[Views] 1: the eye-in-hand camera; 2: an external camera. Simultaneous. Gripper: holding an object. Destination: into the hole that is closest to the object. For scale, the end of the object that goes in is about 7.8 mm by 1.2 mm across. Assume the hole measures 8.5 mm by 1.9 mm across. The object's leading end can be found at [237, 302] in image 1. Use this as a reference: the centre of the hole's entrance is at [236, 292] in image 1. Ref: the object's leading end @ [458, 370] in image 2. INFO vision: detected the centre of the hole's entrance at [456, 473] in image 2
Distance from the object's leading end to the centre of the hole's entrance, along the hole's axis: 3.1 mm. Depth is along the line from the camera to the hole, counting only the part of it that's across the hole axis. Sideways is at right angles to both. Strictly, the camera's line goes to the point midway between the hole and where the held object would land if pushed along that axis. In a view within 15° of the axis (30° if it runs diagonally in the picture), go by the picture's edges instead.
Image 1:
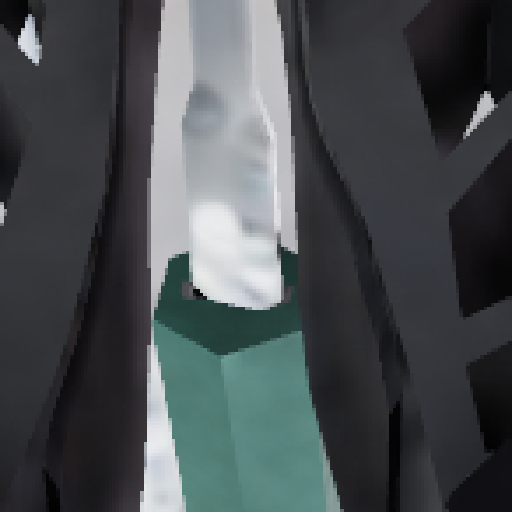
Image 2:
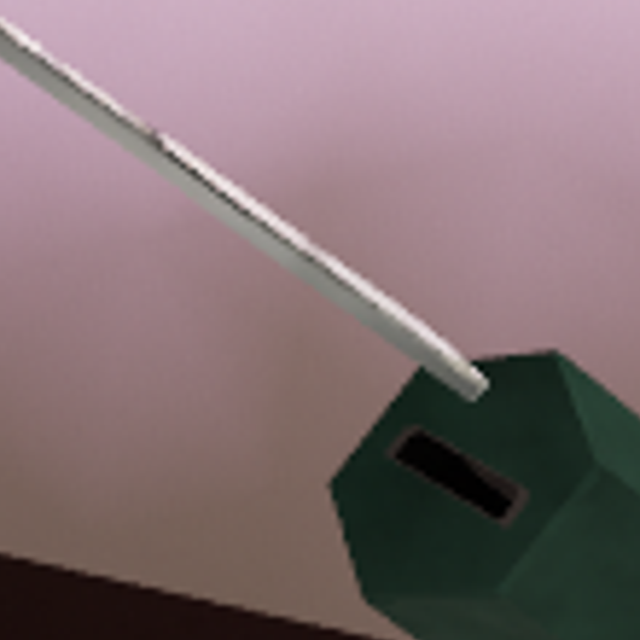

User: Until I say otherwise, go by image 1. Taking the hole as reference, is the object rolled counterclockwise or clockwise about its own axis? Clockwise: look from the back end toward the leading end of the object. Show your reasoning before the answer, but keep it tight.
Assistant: Across its leading end, its midline runs from [194, 293] to [280, 311]
Matched to the hole, that would run from [192, 298] to [281, 306]
So it's rolled about 10° clockwise
Answer: clockwise

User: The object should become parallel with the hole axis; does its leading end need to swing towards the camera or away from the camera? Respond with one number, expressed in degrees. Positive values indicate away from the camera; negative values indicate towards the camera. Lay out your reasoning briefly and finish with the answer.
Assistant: Leading end at [237, 302]
30 mm back along its center line: [221, 21]
If it were straight, that would be at [198, 26]
The difference has a component of 3.6 px away from the camera
At about 8.08 px/mm, that's 3.6 / 8.08 = 0.4 mm
Its back end leans asin(0.4 / 30) = 1° that way, so its leading end points towards the camera
Answer: 1

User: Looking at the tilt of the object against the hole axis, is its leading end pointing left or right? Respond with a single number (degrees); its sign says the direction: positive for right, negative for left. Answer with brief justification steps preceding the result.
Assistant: Leading end at [237, 302]
30 mm back along its center line: [221, 21]
If it were straight, that would be at [198, 26]
The difference has a component of 23.6 px right
At about 13.24 px/mm, that's 23.6 / 13.24 = 1.8 mm
Its back end leans asin(1.8 / 30) = 3° that way, so its leading end points left
Answer: -3

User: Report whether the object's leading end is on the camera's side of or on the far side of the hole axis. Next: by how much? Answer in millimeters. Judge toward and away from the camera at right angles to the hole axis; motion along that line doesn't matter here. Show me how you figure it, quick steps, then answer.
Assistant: Image 1: leading end at [237, 302], hole at [236, 292]
Image 2: leading end at [458, 370], hole at [456, 473]
Let g be the gap along the axis, d the offset away from image 1's camera, and s the offset to the right in image 1
s ≈ -0.1 mm
In image 1 it looks -0.9 mm out along the axis: 0.71 g + 0.7 d = -0.9
In image 2 it looks 3.2 mm out along the axis: 0.72 g - 0.25 d + 0.65 s = 3.2
Solving: g = 3.0 mm, d = -4.4 mm
Answer: camera's side, 4.4 mm
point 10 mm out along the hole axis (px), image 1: [225, 210]
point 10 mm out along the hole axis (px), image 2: [336, 379]
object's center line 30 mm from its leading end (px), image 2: [48, 72]
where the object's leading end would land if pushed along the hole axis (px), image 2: [495, 399]
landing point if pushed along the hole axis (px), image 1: [240, 327]
